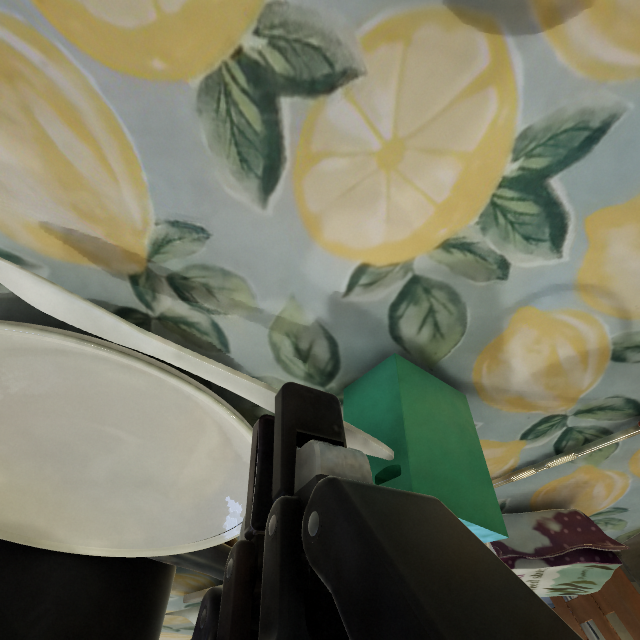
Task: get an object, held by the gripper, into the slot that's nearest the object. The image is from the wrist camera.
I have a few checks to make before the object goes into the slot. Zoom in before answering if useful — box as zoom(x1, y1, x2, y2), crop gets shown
zoom(320, 390, 460, 530)
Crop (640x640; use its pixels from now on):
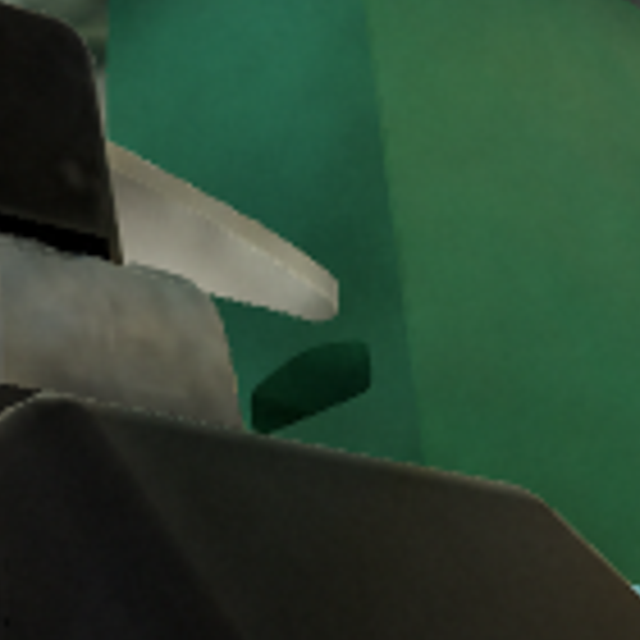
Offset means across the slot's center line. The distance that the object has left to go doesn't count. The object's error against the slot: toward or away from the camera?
Toward
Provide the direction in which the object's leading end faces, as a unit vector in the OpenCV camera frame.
[0.87, 0.46, 0.15]
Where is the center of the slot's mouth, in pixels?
(308, 382)
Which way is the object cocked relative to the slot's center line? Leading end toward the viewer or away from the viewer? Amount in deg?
Toward, 12.8°
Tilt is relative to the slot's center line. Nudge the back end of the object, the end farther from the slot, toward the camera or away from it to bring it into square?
Toward the camera
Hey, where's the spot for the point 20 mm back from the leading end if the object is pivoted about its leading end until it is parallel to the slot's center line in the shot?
(145, 220)
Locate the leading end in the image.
(332, 303)
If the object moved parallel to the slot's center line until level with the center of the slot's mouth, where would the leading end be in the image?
(378, 323)
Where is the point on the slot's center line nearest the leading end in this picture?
(262, 363)
